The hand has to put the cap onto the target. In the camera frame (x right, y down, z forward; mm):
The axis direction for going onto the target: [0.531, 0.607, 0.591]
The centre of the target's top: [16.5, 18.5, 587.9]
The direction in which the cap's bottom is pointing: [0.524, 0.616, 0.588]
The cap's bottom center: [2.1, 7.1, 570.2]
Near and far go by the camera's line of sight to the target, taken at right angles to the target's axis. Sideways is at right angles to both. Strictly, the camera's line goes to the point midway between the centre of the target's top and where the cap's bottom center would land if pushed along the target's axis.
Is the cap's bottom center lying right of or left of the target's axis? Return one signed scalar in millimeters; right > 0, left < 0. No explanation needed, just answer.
-3
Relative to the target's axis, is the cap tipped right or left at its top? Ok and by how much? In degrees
Right, 1°
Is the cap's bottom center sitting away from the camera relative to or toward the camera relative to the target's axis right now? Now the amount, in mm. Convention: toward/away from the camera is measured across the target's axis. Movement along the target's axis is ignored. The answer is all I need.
Toward, 4 mm
